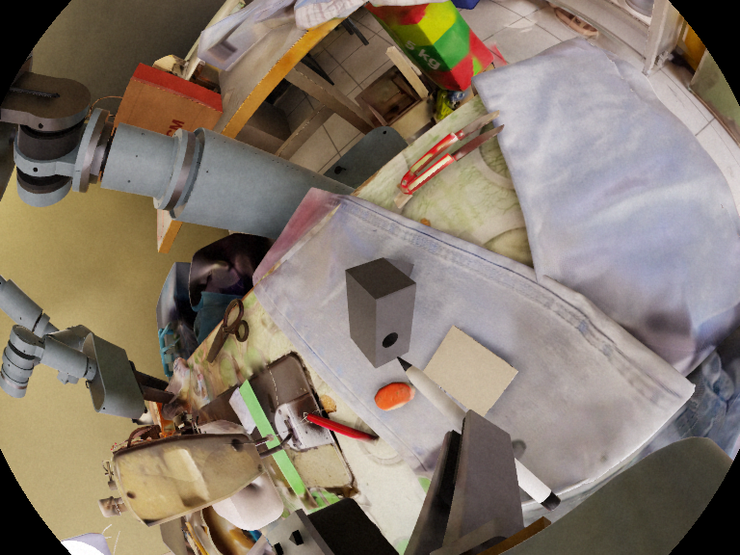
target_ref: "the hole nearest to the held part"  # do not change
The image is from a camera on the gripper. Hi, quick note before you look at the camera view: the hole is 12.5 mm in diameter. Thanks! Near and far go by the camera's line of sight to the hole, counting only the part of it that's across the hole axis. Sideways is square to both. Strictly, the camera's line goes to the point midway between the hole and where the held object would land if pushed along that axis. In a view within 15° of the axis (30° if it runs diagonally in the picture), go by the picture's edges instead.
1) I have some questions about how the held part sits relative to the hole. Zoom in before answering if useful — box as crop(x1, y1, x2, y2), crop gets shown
crop(350, 310, 450, 410)
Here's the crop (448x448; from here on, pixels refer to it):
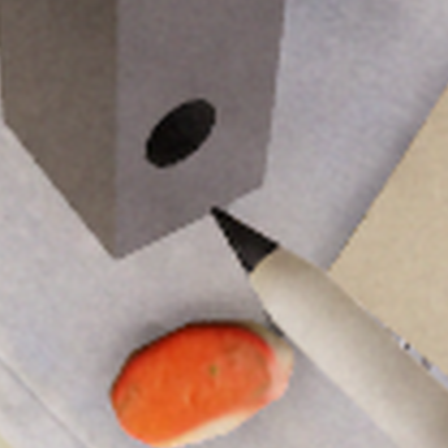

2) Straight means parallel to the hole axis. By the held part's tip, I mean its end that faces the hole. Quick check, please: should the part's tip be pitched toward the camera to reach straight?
No

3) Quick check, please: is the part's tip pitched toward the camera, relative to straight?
Yes

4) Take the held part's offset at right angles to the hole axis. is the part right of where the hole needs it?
no

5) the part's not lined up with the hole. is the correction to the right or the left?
to the right

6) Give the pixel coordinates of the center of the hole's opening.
[180, 133]

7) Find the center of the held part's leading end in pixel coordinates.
[210, 206]

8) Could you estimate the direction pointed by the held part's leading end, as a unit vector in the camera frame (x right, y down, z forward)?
[-0.61, -0.54, 0.58]

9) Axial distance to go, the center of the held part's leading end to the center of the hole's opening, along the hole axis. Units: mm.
13 mm

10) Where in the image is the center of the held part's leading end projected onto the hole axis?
[232, 188]

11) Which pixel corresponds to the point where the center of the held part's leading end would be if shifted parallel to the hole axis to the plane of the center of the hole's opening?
[160, 150]

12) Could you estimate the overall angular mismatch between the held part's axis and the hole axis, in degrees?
10°
